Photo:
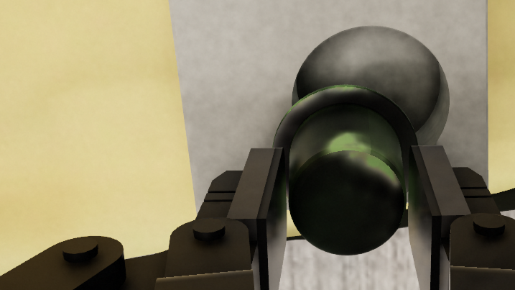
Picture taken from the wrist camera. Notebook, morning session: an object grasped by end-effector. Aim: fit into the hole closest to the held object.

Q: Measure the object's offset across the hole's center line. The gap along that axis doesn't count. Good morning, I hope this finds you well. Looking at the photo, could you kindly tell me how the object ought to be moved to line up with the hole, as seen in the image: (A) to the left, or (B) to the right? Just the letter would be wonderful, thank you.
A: B
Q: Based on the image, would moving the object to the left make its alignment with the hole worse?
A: Yes
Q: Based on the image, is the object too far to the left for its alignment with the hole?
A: Yes
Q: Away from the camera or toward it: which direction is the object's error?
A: Away from the camera.
